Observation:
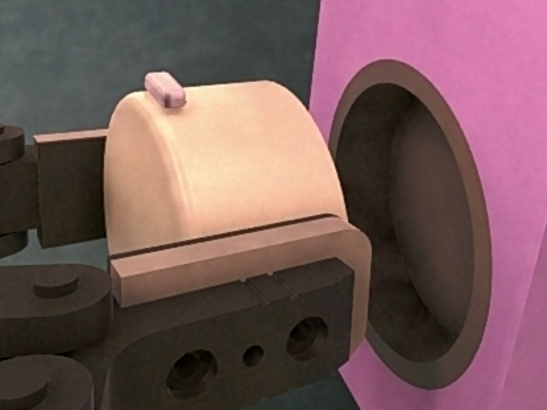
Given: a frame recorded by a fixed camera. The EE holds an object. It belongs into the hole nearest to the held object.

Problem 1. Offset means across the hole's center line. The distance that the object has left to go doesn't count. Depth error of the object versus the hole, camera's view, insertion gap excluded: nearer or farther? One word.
nearer
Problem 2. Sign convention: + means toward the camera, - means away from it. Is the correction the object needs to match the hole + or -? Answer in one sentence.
The correction is -.
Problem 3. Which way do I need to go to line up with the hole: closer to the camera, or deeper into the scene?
Deeper into the scene.
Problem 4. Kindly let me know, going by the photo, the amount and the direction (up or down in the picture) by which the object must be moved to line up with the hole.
Down, 3.5 mm
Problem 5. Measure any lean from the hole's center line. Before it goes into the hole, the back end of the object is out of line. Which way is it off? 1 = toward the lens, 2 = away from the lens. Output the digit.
1
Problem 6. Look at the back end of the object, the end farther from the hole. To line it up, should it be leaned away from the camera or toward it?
Away
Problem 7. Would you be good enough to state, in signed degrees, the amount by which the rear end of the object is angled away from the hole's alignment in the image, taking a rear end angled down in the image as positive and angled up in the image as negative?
+4°
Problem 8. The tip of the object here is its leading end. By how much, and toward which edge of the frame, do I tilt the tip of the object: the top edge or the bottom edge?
4° toward the bottom edge
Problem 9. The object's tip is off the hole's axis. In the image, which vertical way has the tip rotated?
Up
